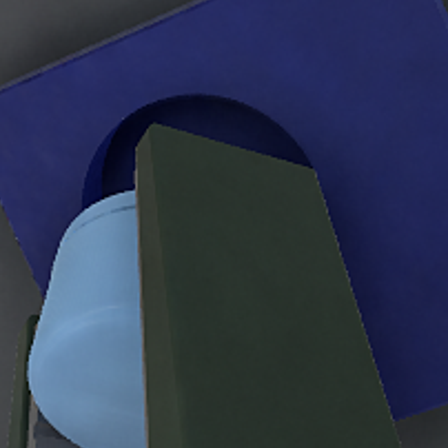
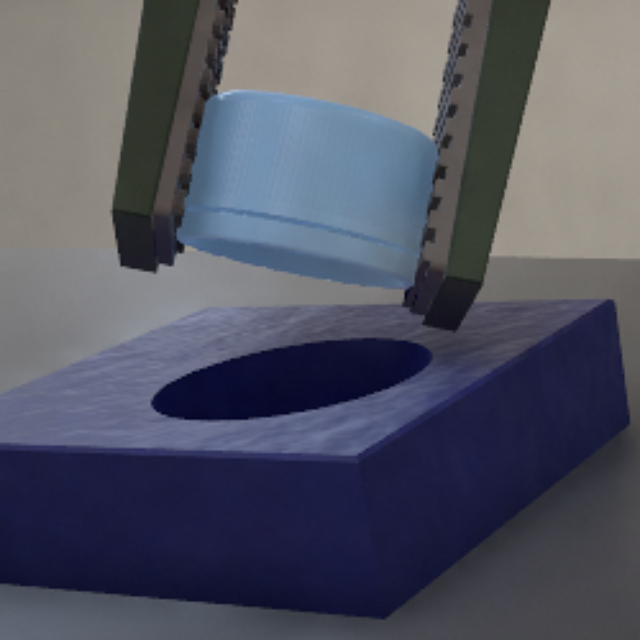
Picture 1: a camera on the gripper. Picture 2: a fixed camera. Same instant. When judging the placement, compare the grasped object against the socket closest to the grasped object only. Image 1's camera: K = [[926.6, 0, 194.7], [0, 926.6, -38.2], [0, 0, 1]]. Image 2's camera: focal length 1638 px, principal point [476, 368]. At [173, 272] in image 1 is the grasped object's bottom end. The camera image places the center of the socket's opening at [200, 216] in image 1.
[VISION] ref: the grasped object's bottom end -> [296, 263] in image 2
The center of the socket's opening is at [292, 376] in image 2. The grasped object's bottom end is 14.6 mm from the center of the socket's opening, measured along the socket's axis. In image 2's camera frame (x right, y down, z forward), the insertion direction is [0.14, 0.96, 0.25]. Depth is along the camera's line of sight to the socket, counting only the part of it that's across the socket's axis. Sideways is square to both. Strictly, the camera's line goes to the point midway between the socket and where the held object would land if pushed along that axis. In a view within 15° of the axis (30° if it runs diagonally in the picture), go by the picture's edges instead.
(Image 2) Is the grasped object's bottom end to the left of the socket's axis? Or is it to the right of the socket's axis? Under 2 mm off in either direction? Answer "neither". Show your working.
Leading end at [296, 263], socket at [292, 376]
Gap along the axis ≈ 14.6 mm
Pushed straight in, it lands at [315, 372]
Its miss has a component of 23.2 px right
Scale that way ≈ 7.66 px/mm
Offset = 23.2 / 7.66 = 3.0 mm
So: Right

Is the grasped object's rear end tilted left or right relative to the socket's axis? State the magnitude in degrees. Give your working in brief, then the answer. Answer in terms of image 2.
Leading end at [296, 263]
10 mm back along its center line: [311, 188]
If it were straight, that would be at [283, 187]
The difference has a component of 27.9 px right
At about 7.81 px/mm, that's 27.9 / 7.81 = 3.6 mm
Its rear end leans asin(3.6 / 10) = 21° that way, so its leading end points left
So: 21 deg right

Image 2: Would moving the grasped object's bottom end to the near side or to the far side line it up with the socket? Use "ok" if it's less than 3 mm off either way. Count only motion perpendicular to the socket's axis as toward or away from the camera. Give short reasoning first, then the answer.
Image 2: leading end at [296, 263], socket at [292, 376]
Image 1: leading end at [173, 272], socket at [200, 216]
Let g be the gap along the axis, d the offset away from image 2's camera, and s the offset to the right in image 2
s ≈ 3.0 mm
In image 2 it looks 14.3 mm out along the axis: 0.97 g + 0.24 d = 14.3
In image 1 it looks 0.0 mm across the axis (right is positive): 1.0 d - 0.07 s = 0.0
Solving: g = 14.7 mm, d = 0.2 mm
So: ok

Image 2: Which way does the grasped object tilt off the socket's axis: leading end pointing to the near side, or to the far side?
Near side
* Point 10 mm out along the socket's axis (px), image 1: [189, 240]
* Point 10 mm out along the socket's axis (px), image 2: [279, 302]
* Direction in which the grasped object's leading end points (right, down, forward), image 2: [-0.19, 0.98, -0.05]
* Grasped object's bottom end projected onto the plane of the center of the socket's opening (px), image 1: [192, 233]

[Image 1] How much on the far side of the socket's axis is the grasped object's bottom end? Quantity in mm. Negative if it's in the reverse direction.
3.0
